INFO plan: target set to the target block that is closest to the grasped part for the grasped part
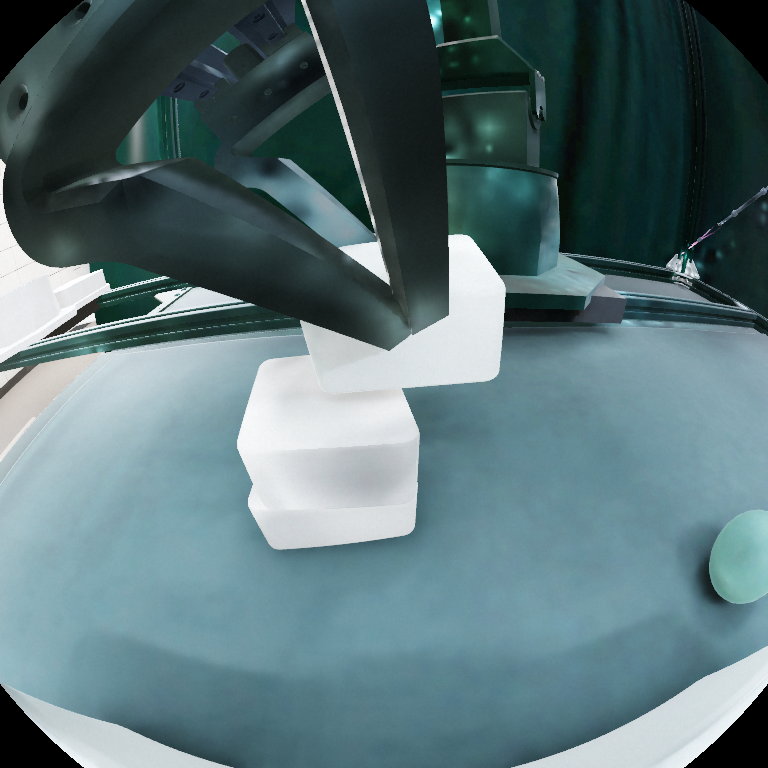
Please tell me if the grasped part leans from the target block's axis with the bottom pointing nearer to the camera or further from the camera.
further
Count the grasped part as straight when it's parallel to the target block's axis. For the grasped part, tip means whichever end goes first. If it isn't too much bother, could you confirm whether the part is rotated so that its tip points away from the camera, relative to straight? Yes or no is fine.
Yes
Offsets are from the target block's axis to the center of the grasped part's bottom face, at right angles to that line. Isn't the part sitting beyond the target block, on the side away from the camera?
Yes
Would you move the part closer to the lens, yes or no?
Yes
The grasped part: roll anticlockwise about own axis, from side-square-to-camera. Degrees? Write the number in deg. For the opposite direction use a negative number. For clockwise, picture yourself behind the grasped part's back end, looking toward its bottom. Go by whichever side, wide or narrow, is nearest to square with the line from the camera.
-0.9
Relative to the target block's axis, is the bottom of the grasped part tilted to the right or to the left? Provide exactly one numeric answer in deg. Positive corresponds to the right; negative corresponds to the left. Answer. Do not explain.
+5.4
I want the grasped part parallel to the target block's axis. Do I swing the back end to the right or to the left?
right
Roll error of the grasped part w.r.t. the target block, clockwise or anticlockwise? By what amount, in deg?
10.6° clockwise
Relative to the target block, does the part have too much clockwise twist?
Yes.
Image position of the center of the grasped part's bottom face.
(407, 339)
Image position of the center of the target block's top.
(323, 389)
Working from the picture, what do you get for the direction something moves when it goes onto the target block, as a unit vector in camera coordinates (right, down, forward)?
[0.04, 0.84, 0.55]
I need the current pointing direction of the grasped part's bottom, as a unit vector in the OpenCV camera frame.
[0.12, 0.77, 0.63]
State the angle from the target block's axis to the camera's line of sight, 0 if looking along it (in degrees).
57.0
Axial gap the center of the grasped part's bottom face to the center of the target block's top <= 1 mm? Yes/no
no
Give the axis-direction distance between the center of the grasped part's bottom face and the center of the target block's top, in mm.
7.2
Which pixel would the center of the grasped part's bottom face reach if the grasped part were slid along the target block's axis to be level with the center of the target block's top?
(407, 363)
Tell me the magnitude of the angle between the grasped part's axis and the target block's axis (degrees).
7.8
